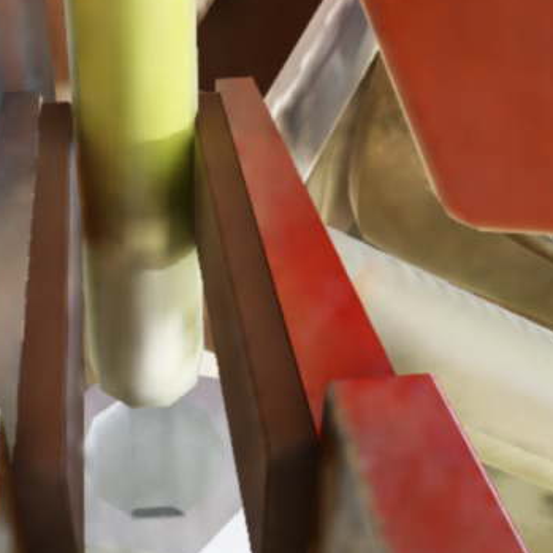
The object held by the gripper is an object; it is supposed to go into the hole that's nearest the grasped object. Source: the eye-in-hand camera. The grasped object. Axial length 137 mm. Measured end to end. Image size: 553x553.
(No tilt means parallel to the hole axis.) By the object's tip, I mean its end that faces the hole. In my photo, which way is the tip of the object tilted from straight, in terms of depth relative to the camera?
Away from the camera

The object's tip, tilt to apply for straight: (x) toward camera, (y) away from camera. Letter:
x

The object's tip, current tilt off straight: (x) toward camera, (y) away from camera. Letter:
y

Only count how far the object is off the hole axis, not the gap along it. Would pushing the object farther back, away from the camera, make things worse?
Yes
